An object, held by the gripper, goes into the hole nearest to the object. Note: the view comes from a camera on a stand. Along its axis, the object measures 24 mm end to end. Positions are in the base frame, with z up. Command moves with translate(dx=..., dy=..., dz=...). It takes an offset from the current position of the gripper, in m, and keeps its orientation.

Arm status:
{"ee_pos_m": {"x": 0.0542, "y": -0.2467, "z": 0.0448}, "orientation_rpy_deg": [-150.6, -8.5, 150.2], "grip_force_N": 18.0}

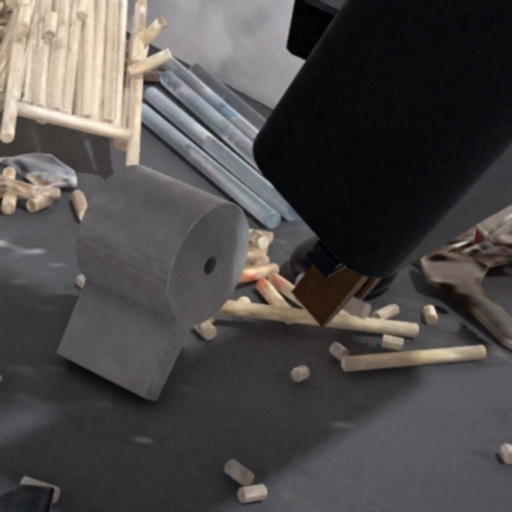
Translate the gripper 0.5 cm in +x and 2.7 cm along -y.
translate(dx=0.0050, dy=-0.0270, dz=0.0000)
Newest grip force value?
18.0 N
